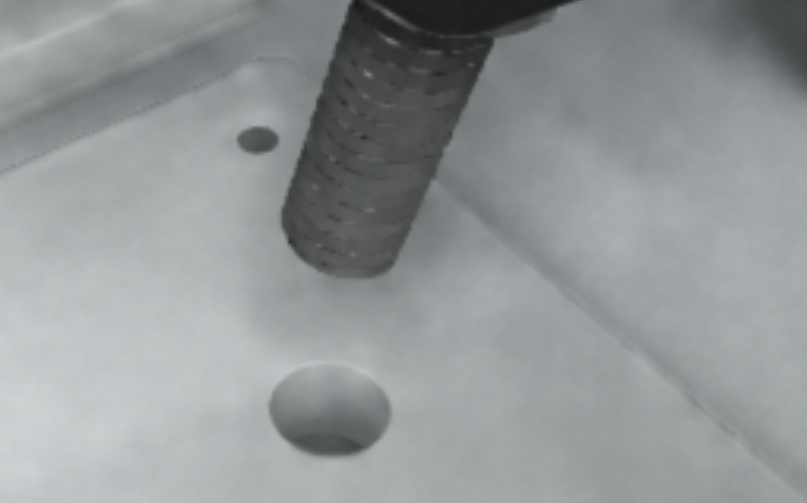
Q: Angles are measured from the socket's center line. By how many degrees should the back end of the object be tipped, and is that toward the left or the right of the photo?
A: 12°, toward the left.
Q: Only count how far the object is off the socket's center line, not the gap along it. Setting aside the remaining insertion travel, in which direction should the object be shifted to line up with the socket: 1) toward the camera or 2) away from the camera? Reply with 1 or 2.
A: 1
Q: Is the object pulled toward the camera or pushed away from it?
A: pushed
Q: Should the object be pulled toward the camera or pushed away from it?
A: pulled
